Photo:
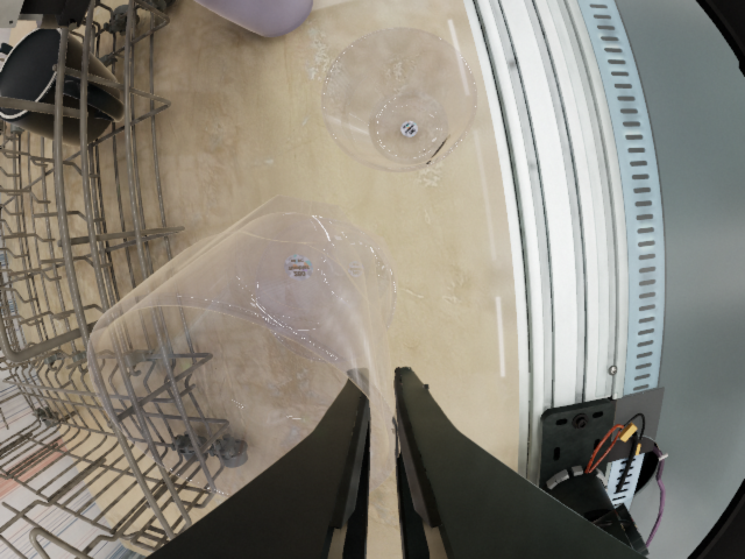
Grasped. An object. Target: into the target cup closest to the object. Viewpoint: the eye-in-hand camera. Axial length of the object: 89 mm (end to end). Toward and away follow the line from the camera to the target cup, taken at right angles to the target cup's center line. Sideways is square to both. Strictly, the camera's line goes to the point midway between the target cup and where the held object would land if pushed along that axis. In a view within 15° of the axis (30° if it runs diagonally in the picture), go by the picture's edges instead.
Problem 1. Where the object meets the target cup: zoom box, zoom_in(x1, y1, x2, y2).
zoom_in(100, 90, 540, 530)
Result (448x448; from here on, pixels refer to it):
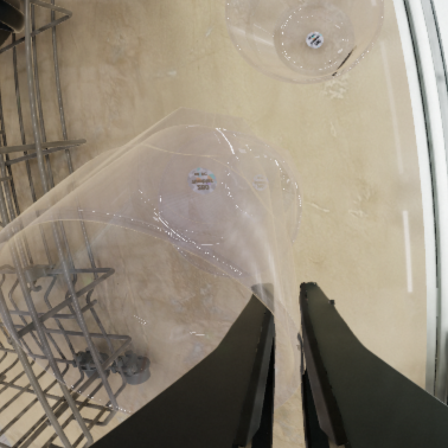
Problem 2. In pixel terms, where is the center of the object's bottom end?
(203, 177)
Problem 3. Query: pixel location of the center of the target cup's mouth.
(225, 207)
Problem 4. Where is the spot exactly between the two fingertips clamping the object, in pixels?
(286, 301)
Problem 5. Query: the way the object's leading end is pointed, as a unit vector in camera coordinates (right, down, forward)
[0.04, -0.51, 0.86]
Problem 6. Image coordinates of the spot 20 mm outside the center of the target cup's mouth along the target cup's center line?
(212, 216)
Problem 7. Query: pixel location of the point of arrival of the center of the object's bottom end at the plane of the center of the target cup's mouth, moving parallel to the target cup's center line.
(231, 166)
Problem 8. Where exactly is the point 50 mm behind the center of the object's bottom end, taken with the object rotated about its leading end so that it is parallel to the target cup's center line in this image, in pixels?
(144, 202)
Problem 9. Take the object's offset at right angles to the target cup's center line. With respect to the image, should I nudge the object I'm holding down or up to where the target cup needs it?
down
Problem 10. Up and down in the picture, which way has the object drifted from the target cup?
Up
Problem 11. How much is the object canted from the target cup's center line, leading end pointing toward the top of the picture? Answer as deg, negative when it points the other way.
21
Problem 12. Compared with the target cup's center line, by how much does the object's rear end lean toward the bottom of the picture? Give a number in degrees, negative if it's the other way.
21
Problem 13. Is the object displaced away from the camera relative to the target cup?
No
